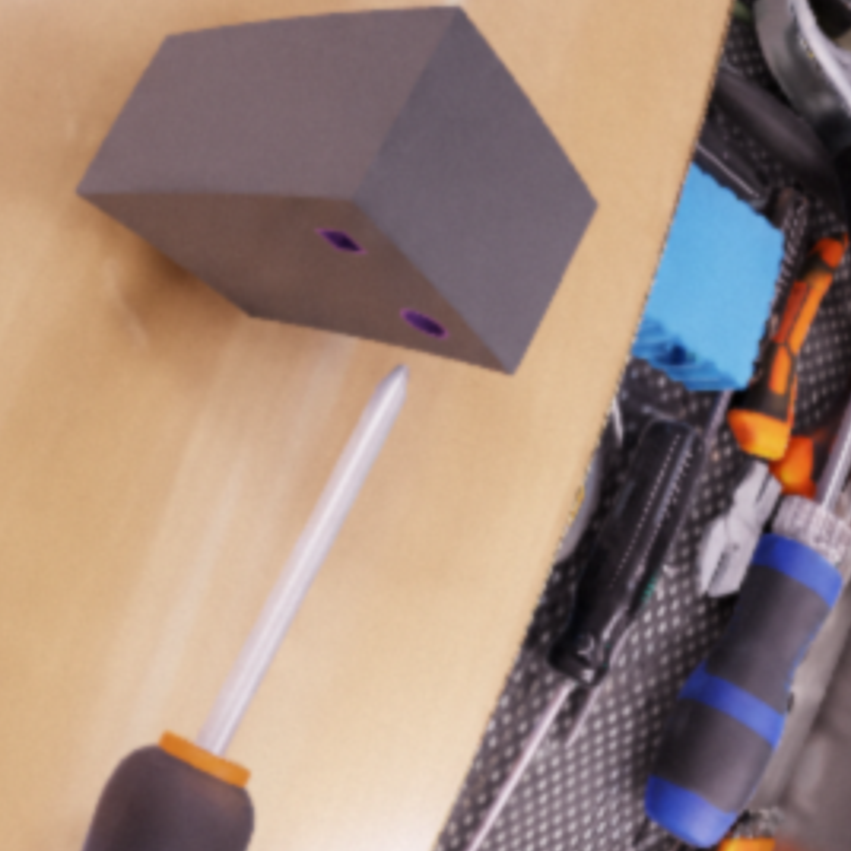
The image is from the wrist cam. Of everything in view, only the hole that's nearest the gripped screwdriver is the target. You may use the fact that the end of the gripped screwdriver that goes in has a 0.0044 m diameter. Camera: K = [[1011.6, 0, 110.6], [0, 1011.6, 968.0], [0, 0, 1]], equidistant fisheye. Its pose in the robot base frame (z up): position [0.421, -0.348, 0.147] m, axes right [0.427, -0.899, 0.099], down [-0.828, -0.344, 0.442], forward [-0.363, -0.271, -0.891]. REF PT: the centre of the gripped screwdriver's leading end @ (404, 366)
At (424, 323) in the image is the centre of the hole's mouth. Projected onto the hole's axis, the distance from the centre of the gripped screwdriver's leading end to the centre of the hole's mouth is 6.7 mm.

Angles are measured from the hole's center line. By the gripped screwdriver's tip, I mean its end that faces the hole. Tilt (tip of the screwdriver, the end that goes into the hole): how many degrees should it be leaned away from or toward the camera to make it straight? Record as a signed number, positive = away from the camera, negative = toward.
-4.6°
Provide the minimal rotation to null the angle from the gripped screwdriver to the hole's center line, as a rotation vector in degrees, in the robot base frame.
[0, -4, 1]
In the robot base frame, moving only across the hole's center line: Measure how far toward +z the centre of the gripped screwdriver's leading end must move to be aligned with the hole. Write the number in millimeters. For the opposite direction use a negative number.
+1.6
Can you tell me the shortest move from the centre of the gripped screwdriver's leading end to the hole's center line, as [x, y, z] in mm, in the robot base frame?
[0.0, 0.7, 1.6]
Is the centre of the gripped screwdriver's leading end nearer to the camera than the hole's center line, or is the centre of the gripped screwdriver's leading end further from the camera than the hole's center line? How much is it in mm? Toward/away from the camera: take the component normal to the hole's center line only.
further, 1.7 mm
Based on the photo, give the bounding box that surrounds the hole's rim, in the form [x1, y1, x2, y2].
[403, 311, 444, 336]
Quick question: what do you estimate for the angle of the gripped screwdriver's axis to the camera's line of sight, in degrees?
68.8°
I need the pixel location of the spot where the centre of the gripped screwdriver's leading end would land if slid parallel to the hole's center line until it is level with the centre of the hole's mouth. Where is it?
(424, 328)
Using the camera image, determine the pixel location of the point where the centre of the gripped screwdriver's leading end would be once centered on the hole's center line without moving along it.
(404, 362)
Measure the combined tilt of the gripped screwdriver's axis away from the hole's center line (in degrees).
4.6°
